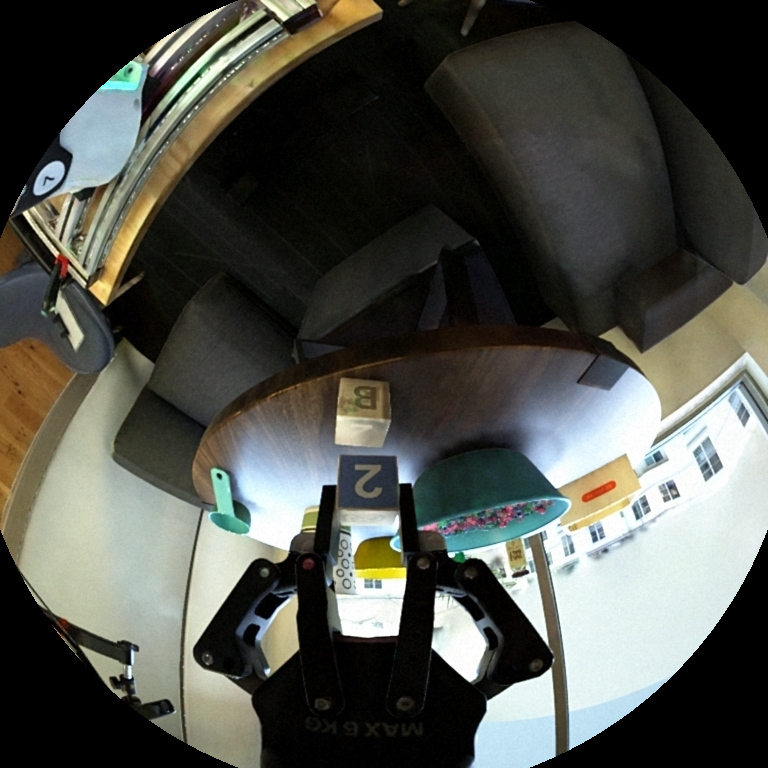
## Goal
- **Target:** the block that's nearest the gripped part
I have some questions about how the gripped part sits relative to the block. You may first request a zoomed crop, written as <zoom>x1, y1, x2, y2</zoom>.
<zoom>310, 390, 450, 530</zoom>
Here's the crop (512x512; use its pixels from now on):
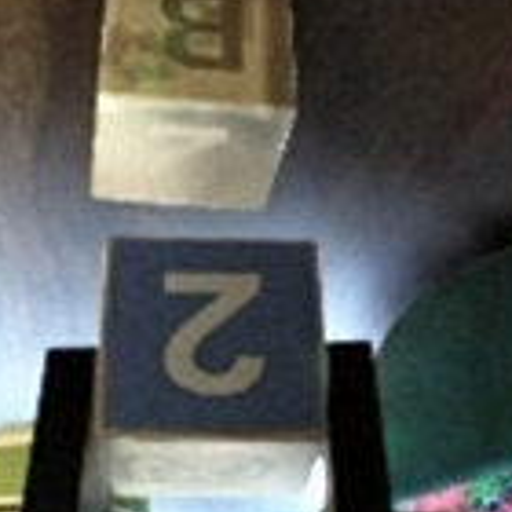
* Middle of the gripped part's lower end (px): (209, 283)
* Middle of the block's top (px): (187, 158)
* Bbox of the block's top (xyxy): [90, 93, 298, 213]
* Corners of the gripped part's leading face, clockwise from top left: (104, 231), (320, 236), (297, 324), (113, 321)
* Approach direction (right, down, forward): [-0.04, -0.72, 0.70]
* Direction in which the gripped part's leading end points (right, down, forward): [-0.03, -0.72, 0.69]
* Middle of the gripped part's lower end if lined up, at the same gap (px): (186, 271)
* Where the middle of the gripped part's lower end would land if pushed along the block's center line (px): (208, 171)
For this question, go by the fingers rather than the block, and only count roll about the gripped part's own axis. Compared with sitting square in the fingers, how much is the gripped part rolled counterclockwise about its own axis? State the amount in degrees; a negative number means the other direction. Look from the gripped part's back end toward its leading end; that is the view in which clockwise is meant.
-7
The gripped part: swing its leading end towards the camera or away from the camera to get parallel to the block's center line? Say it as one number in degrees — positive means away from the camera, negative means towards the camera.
1
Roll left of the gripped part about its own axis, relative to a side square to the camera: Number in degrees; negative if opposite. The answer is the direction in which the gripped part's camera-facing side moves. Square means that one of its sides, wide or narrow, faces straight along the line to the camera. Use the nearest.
-2
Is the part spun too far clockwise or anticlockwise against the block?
anticlockwise
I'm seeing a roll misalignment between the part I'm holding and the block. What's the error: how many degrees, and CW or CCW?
5° CCW
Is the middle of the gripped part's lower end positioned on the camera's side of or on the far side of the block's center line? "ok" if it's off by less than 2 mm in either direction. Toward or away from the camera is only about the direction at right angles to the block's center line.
Far side
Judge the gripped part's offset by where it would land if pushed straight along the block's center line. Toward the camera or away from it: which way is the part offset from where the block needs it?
Away
